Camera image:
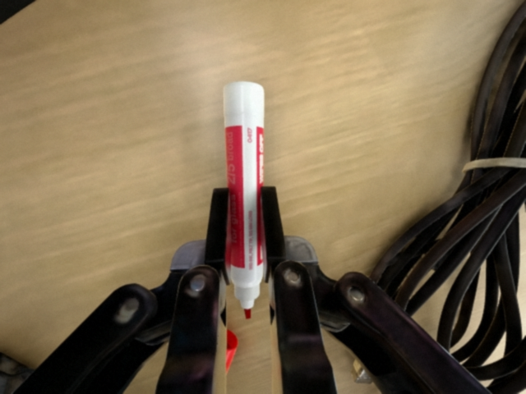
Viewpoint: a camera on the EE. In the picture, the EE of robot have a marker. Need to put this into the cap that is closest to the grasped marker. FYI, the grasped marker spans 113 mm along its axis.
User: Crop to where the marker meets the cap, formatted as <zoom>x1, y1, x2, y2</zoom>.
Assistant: <zoom>160, 224, 330, 394</zoom>
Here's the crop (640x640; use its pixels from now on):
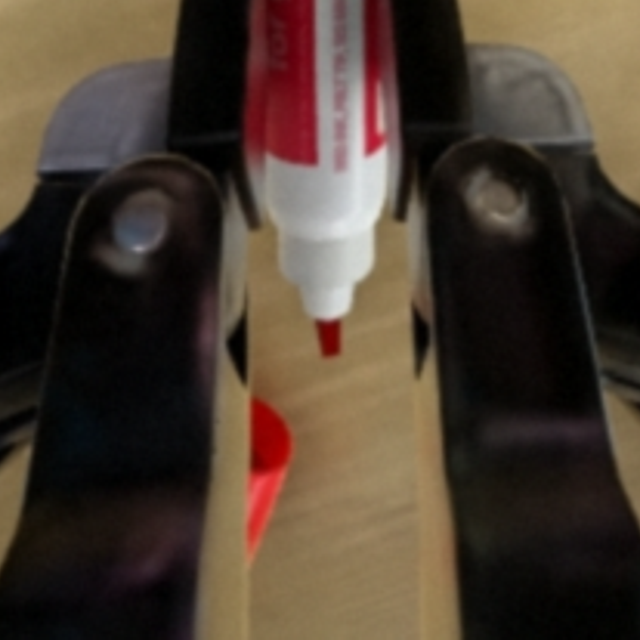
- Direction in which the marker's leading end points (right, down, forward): [0.01, 0.99, 0.14]
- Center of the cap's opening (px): (249, 433)
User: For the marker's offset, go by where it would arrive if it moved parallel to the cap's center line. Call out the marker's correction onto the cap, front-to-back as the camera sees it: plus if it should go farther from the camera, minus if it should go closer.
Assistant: +16 mm
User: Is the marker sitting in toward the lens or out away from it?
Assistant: in
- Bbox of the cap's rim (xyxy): [209, 398, 288, 471]
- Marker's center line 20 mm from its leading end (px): (327, 216)
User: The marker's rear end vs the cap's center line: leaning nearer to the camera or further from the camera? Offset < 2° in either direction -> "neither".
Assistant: Nearer
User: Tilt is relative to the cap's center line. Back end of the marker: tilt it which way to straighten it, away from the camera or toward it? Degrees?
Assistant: Away from the camera, 6°
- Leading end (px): (329, 350)
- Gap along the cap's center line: 31 mm
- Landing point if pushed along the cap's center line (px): (244, 531)
